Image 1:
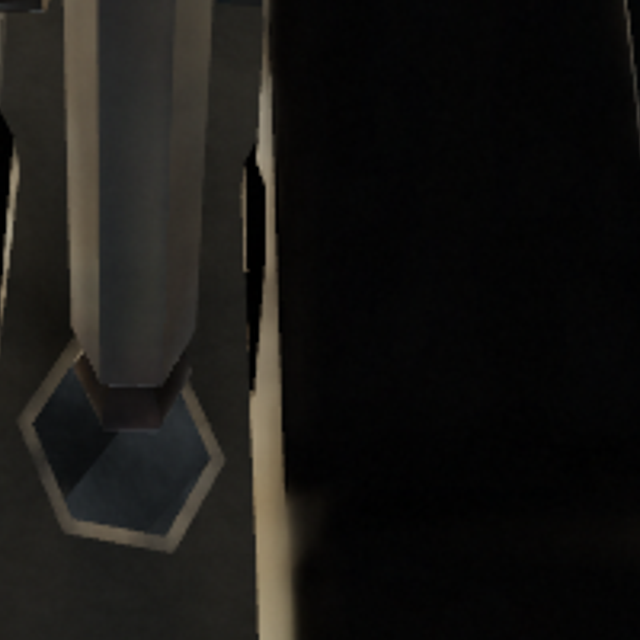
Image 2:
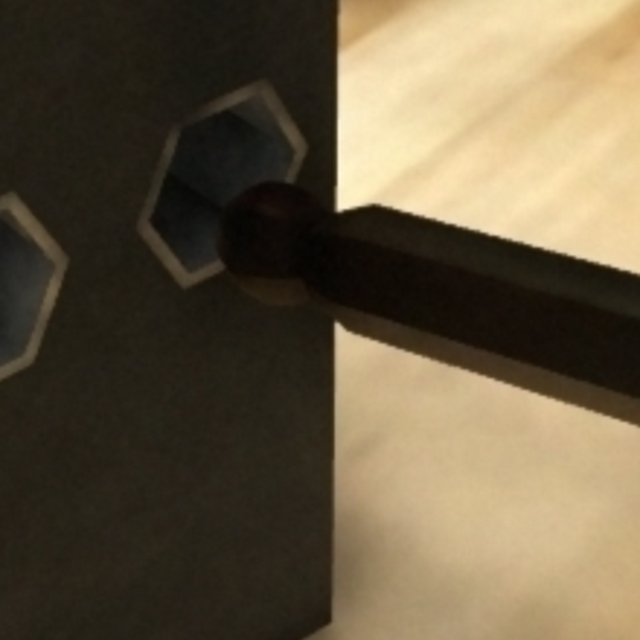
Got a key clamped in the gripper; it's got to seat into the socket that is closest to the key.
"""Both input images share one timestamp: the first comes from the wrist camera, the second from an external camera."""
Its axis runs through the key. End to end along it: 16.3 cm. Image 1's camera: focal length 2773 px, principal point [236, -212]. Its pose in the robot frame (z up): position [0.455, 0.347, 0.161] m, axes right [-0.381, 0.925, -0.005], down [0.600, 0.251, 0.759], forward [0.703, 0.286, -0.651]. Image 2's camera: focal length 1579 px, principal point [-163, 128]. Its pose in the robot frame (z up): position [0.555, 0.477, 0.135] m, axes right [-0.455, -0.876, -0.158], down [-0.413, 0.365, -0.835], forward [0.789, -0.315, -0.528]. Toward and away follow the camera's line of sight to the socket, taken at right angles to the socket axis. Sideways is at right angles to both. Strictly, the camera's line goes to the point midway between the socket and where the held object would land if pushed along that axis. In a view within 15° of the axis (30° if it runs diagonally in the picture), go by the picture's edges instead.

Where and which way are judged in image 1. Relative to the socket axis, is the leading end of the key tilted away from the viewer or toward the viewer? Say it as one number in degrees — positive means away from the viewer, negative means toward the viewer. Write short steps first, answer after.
Leading end at [132, 393]
50 mm back along its center line: [144, 41]
If it were straight, that would be at [406, 47]
The difference has a component of 129.5 px toward the viewer
At about 11.77 px/mm, that's 129.5 / 11.77 = 11.0 mm
Its tail end leans asin(11.0 / 50) = 13° that way, so its leading end points away from the viewer
So: 13

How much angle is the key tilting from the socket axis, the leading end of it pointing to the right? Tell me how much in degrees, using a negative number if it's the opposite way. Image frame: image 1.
15

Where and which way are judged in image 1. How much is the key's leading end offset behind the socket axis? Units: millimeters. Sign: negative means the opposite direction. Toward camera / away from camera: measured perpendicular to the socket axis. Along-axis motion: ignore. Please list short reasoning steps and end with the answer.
Image 1: leading end at [132, 393], socket at [122, 442]
Image 2: leading end at [232, 230], socket at [223, 185]
Let g be the gap along the axis, d the offset away from image 1's camera, and s the offset to the right in image 1
s ≈ -1.7 mm
In image 1 it looks 3.3 mm out along the axis: 0.55 g + 0.84 d + 0.01 s = 3.3
In image 2 it looks 2.6 mm out along the axis: 0.77 g + 0.18 d - 0.62 s = 2.6
Solving: g = 1.3 mm, d = 3.1 mm
So: 3.1

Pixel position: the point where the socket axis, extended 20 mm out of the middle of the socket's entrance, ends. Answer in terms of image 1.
[220, 320]

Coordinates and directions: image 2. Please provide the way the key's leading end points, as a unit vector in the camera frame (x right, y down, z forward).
[-0.72, -0.23, 0.66]

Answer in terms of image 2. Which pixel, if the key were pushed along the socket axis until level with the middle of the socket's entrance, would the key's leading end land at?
[222, 222]

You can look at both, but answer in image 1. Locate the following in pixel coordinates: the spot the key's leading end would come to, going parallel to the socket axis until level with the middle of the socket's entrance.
[126, 400]
